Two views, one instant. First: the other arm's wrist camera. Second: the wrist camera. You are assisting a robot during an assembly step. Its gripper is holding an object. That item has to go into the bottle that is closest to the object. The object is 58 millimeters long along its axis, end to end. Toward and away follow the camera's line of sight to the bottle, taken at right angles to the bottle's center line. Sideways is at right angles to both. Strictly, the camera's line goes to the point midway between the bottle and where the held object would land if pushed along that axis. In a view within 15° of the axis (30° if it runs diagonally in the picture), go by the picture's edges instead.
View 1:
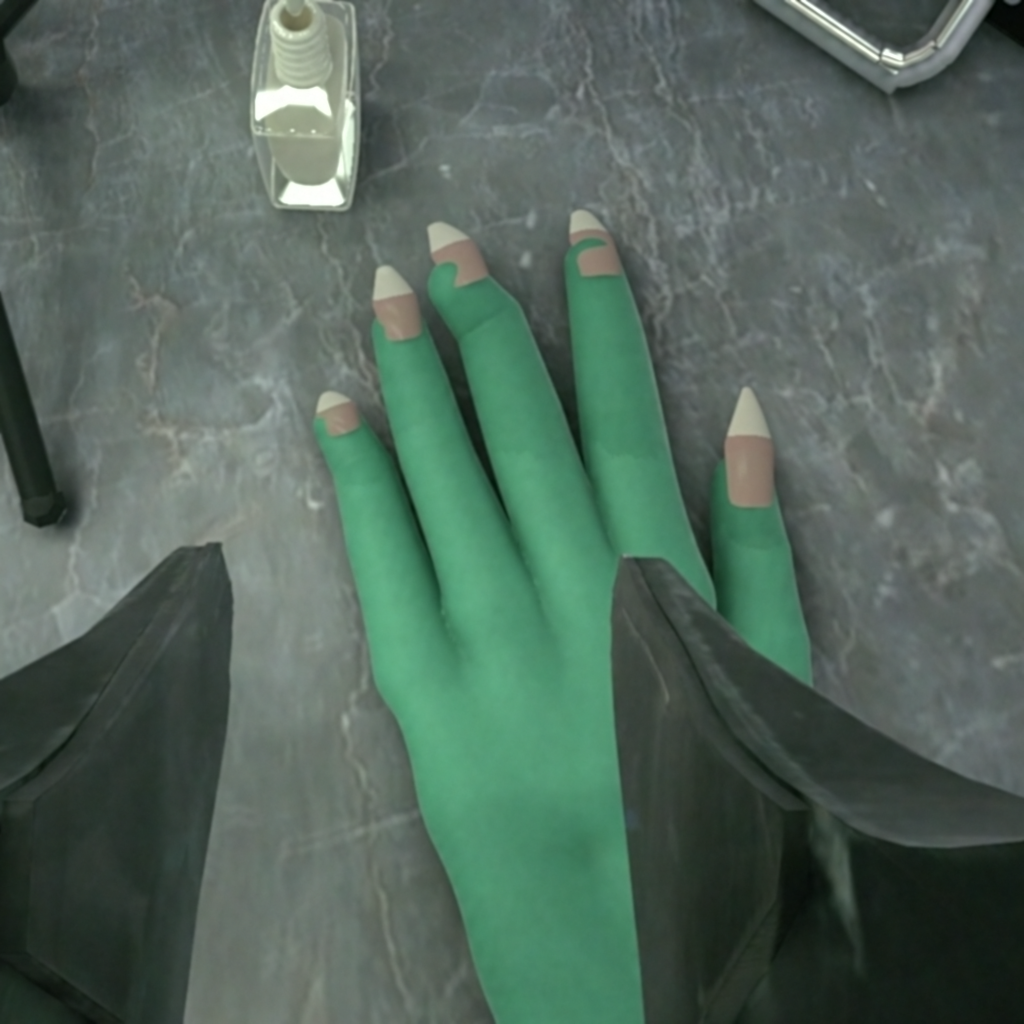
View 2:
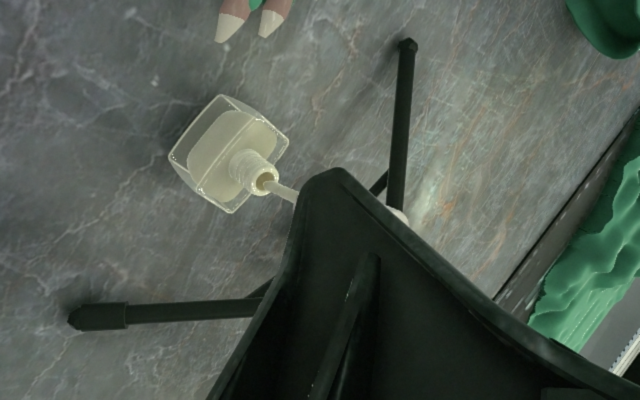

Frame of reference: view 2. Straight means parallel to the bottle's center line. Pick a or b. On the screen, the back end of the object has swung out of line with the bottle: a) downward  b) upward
b
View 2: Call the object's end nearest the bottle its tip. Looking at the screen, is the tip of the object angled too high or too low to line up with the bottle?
Too low
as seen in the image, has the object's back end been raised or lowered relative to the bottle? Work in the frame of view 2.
it's been raised.
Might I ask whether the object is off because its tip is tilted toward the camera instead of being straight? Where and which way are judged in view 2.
No
